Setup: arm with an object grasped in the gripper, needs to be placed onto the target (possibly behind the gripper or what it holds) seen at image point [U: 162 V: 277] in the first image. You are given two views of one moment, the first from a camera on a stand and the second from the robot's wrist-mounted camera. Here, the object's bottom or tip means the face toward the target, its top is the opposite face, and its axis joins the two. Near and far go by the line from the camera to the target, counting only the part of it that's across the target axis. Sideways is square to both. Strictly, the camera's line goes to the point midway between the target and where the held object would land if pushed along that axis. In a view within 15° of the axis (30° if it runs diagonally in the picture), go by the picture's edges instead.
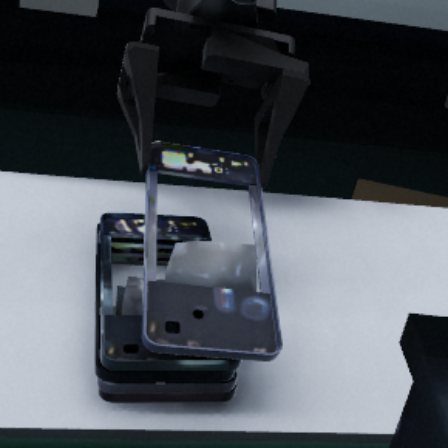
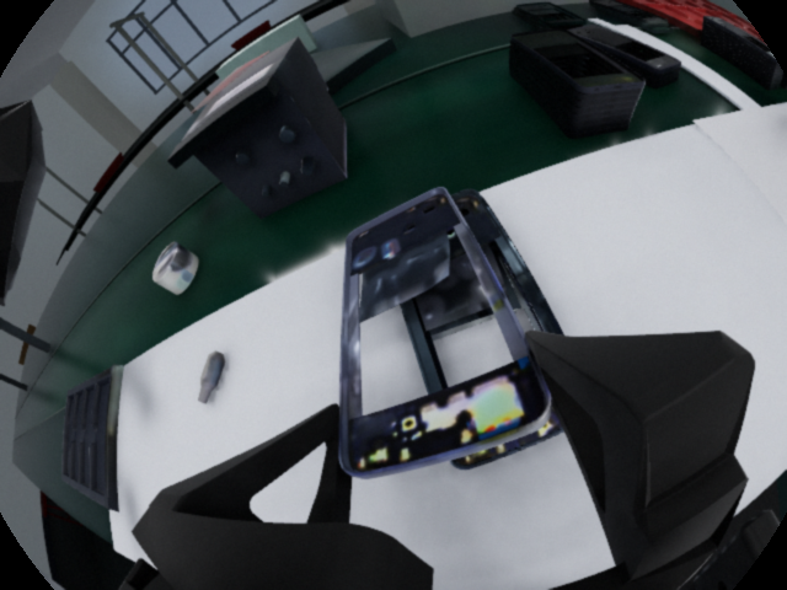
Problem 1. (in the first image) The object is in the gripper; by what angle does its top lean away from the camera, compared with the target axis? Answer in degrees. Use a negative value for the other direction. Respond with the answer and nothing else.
-17
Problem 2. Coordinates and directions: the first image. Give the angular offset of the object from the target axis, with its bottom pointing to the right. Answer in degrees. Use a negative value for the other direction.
-6
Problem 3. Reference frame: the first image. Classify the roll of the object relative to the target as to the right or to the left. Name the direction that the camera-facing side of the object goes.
left
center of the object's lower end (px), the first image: (206, 244)
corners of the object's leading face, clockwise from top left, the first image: (146, 147), (255, 164), (280, 363), (140, 352)
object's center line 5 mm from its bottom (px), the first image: (208, 238)
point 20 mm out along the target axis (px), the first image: (165, 250)
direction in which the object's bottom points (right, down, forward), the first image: [-0.26, 0.66, 0.71]
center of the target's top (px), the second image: (470, 304)
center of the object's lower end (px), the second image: (414, 294)
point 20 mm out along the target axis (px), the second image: (465, 288)
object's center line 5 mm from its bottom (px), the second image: (410, 288)
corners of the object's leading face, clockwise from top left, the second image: (351, 240), (447, 192), (560, 422), (350, 483)
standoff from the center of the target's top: 27.9 mm
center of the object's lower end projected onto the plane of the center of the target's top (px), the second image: (429, 315)
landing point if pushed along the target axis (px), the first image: (201, 281)
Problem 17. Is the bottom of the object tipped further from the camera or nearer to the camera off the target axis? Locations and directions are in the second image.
nearer
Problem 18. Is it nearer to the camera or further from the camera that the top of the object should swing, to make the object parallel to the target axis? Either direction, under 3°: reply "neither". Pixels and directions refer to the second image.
nearer
